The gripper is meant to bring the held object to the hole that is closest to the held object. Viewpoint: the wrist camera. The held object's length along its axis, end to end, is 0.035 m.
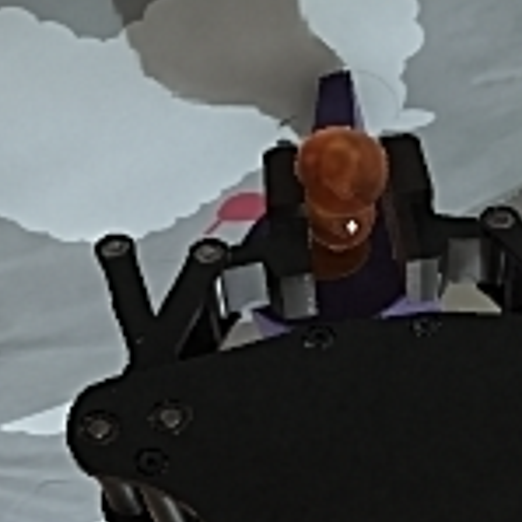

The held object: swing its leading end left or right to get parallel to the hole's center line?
Right
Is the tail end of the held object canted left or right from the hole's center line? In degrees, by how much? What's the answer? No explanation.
Right, 10°
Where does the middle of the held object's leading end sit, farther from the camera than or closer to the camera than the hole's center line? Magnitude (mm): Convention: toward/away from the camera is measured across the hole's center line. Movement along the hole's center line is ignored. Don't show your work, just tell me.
Closer, 2 mm
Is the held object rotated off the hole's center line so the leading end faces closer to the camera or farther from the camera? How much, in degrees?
Farther, 8°
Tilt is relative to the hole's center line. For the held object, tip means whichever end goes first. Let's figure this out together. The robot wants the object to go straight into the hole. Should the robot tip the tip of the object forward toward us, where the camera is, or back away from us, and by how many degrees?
Forward toward us, 8 degrees.
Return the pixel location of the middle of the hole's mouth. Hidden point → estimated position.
(330, 251)
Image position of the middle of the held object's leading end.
(338, 244)
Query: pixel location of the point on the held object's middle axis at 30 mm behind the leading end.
(341, 160)
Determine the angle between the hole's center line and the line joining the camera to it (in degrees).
40°
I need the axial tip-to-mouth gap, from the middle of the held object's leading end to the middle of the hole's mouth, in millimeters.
4 mm
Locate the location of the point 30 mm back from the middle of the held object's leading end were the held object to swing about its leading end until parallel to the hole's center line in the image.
(308, 152)
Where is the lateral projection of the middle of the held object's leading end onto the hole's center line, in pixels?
(326, 240)
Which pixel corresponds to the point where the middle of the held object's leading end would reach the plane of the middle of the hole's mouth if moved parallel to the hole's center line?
(342, 255)
